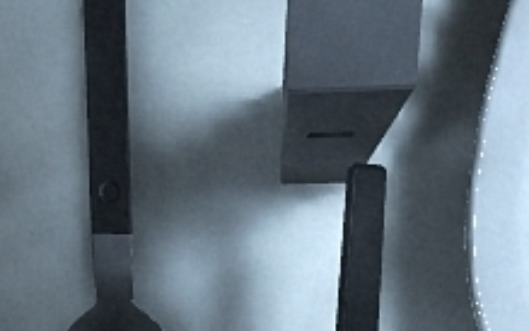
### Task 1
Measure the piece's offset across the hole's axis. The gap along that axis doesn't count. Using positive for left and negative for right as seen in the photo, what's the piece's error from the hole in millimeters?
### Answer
-8 mm
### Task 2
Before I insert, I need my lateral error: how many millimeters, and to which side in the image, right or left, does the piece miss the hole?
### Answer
8 mm, right
